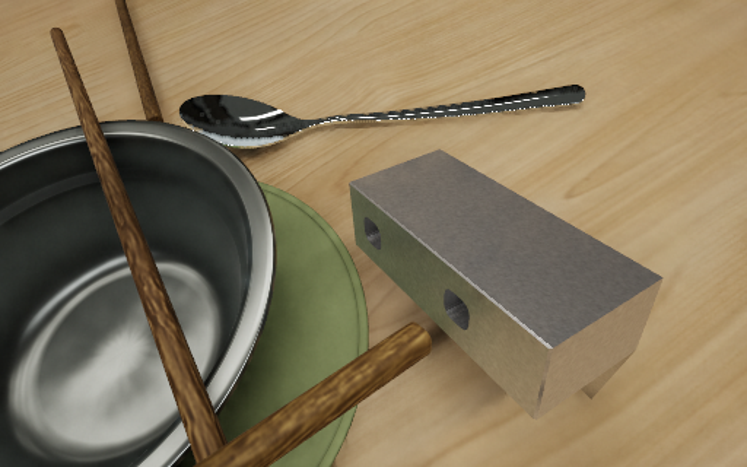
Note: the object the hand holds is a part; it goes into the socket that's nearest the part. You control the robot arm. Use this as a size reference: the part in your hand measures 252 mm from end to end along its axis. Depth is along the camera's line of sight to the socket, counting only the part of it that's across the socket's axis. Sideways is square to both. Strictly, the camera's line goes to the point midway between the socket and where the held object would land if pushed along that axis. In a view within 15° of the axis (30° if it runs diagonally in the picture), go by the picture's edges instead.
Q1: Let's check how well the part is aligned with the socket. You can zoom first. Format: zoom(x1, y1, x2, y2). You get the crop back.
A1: zoom(320, 230, 540, 450)
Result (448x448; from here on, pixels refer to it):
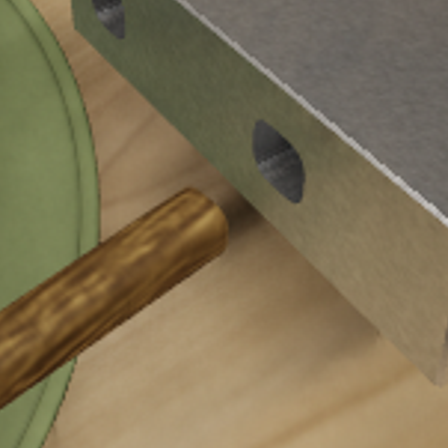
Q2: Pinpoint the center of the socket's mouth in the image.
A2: [277, 161]
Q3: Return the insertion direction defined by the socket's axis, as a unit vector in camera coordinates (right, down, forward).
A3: [0.85, -0.36, 0.39]
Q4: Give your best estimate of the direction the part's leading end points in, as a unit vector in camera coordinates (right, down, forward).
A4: [0.78, -0.40, 0.49]
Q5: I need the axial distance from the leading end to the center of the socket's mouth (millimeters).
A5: 11.8
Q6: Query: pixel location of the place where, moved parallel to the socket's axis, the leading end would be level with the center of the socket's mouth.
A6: [290, 171]
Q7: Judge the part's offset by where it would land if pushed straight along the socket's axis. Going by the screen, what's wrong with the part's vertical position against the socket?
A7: It's low
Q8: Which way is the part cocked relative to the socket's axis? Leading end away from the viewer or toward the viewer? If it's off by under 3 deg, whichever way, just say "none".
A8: Away
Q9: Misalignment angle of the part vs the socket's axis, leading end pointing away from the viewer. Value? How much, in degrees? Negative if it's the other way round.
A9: 5
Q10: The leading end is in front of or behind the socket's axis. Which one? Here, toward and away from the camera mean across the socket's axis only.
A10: In front
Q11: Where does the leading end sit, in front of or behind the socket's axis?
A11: In front
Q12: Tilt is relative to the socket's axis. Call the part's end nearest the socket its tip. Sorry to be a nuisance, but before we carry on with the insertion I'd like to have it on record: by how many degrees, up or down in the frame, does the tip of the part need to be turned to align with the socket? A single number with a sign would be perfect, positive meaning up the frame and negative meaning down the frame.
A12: -5°
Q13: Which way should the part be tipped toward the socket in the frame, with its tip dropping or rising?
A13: dropping
